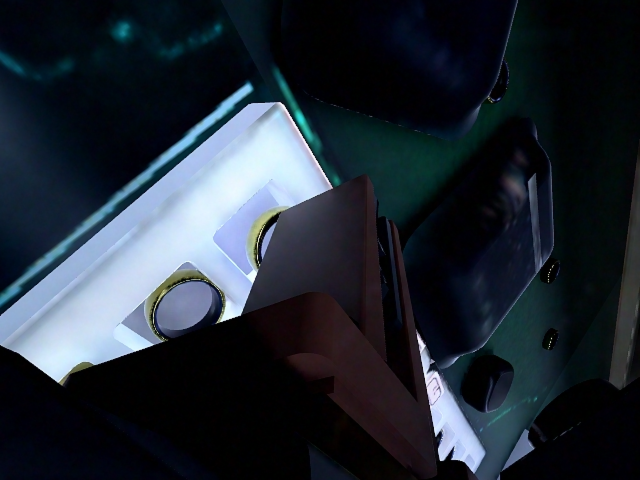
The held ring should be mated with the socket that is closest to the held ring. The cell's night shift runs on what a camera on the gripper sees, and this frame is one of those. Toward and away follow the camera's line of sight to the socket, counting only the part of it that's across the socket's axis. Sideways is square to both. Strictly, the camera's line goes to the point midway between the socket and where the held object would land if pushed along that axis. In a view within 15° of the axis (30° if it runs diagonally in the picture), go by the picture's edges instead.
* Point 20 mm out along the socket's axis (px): (303, 254)
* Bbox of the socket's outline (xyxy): [209, 175, 316, 291]
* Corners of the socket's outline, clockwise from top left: (209, 238), (274, 175), (316, 234), (262, 291)
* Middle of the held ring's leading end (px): (280, 242)
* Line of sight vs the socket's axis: 33.5°
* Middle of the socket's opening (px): (268, 236)
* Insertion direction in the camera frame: [-0.60, -0.27, 0.75]
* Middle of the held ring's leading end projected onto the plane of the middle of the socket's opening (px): (269, 236)
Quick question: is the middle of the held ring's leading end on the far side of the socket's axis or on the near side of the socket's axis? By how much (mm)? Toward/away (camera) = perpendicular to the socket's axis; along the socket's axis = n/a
Far side, 0.4 mm
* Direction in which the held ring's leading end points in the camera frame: [-0.55, -0.23, 0.81]
